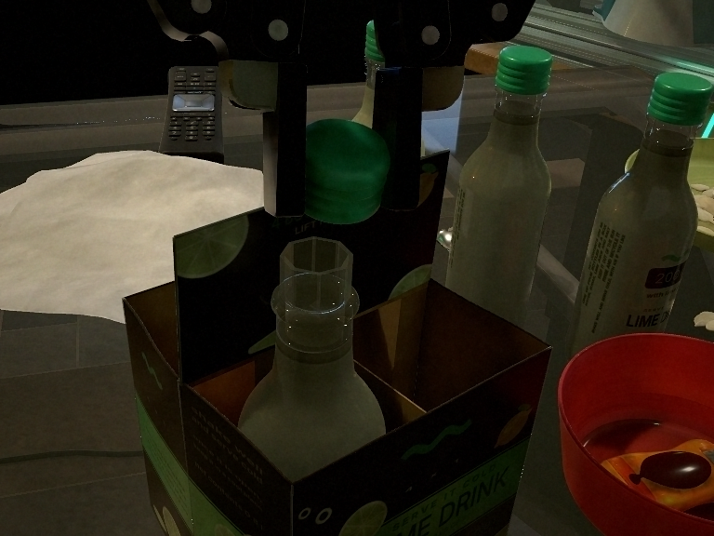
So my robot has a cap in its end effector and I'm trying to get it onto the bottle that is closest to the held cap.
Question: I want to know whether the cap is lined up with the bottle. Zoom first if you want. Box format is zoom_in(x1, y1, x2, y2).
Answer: zoom_in(250, 100, 450, 300)
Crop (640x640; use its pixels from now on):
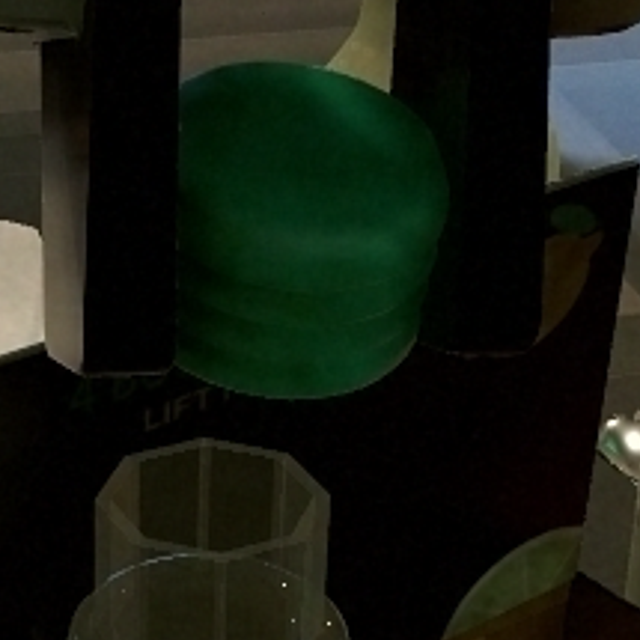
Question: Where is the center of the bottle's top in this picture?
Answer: (213, 497)
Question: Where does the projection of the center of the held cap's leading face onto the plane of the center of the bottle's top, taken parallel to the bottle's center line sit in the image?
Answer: (262, 476)
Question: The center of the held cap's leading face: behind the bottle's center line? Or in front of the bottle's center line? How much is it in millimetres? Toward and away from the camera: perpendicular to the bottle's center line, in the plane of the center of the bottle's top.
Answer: behind, 3.8 mm
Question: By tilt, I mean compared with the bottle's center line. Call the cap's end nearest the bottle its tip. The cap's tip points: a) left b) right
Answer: a
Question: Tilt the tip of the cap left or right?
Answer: Right
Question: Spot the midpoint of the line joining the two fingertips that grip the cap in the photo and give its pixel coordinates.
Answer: (284, 341)
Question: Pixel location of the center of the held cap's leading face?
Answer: (269, 304)
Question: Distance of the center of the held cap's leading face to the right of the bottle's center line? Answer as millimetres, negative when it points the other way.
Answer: +4.3
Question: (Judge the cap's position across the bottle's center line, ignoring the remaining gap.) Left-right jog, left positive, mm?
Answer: 4.3 mm
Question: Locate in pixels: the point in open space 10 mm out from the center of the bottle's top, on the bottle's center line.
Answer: (215, 398)
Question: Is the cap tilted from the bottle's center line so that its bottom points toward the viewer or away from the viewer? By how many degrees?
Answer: away, 12 degrees
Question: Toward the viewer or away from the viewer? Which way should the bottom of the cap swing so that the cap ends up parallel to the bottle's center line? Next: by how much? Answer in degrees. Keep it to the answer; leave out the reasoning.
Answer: toward, 12 degrees
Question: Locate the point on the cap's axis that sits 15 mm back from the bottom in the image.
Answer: (296, 162)
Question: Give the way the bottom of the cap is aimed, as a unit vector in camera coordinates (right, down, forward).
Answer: [-0.17, 0.71, 0.69]
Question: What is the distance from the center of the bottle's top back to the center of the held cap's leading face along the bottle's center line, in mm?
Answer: 17.3 mm
